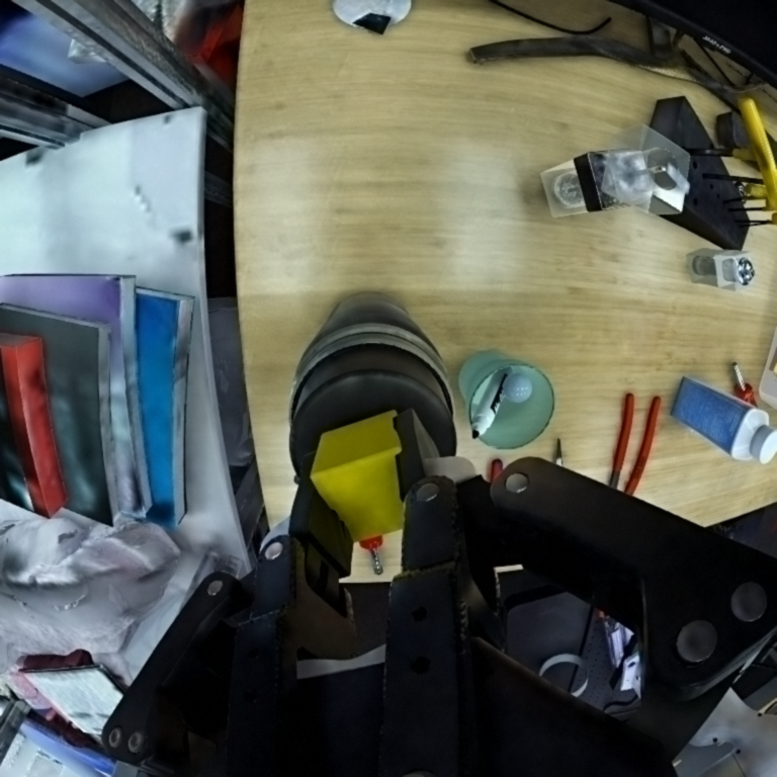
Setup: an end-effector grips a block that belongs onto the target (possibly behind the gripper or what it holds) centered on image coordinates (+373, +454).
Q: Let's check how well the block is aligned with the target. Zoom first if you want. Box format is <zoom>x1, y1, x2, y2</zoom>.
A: <zoom>180, 220, 520, 560</zoom>
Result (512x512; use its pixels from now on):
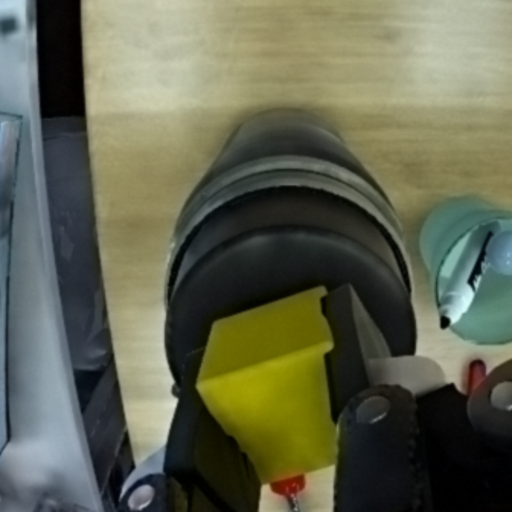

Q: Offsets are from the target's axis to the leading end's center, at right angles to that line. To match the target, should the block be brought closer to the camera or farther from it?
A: Farther

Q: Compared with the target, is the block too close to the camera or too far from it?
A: Too close

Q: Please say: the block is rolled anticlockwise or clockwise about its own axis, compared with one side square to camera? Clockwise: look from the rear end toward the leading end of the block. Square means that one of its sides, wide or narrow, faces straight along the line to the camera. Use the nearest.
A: Anticlockwise

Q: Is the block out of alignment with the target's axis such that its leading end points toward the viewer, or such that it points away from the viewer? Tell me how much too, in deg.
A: 0°

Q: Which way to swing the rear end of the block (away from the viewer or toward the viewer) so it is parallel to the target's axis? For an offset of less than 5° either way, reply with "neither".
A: neither

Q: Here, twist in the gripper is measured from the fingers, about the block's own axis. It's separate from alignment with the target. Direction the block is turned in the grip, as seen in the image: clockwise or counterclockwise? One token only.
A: clockwise

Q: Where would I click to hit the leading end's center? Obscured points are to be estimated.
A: (289, 352)

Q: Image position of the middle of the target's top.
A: (290, 352)

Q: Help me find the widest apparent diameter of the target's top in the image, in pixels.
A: 249

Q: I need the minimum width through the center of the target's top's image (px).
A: 218

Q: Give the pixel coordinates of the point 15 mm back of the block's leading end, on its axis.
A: (290, 386)

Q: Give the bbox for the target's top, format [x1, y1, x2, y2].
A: [166, 231, 414, 451]

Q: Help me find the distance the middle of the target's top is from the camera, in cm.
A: 14.8 cm

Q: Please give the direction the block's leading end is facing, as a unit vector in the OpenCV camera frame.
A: [-0.05, -0.32, 0.95]

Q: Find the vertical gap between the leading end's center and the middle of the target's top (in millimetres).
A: 10

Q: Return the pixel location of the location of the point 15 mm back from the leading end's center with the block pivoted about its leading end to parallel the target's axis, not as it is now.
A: (290, 386)

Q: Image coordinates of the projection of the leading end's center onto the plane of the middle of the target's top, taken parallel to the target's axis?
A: (288, 333)

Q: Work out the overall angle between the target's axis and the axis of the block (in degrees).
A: 0

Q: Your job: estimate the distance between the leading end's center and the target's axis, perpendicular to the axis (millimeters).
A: 5
